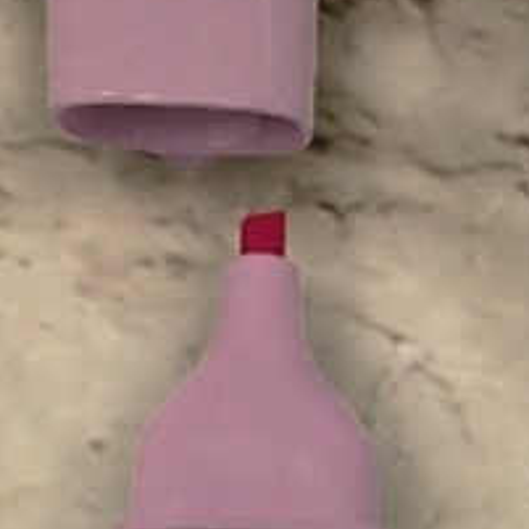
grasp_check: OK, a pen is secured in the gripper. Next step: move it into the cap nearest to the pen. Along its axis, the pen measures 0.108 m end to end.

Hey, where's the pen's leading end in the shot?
[263, 209]
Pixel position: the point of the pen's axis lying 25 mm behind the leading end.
[256, 476]
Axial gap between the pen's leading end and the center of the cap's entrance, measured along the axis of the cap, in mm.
7.2 mm
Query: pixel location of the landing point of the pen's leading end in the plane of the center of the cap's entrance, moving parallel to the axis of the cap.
[265, 127]
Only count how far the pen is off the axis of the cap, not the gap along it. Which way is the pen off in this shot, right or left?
It's off to the right.
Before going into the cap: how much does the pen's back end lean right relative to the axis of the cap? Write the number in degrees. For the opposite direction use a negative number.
-1.0
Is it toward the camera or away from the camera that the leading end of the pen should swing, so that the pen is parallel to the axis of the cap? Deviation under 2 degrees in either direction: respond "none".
Toward
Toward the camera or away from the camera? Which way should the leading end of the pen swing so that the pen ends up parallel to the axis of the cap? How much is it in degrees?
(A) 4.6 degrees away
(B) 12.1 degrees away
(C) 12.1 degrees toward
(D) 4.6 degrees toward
C
